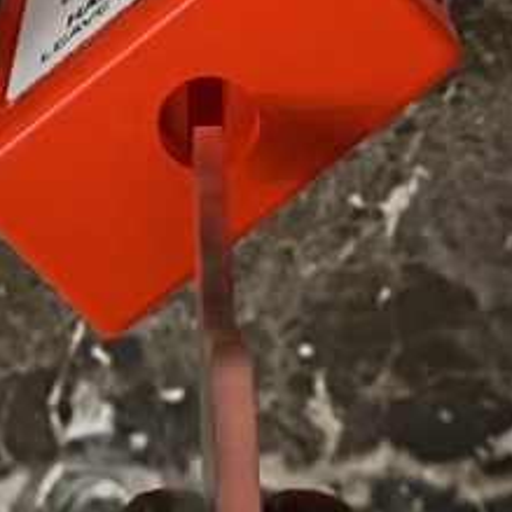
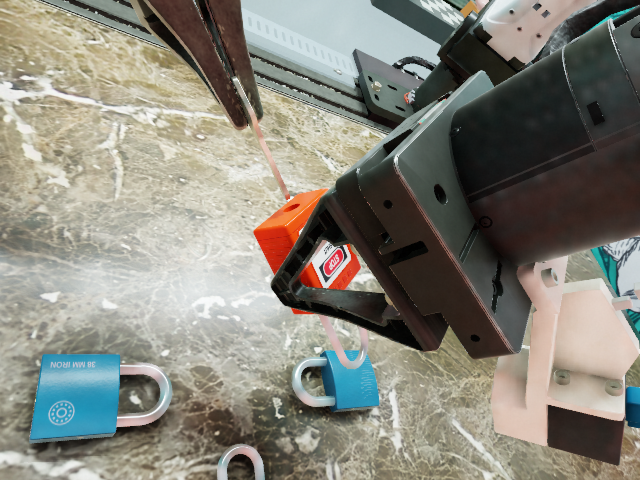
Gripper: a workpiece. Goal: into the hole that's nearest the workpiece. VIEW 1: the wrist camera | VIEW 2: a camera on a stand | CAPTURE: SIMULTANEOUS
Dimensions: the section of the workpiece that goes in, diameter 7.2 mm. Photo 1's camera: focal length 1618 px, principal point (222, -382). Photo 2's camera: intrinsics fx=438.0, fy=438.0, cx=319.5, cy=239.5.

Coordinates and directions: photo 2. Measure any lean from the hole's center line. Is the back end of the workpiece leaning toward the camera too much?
No

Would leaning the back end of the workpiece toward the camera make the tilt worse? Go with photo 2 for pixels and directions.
No
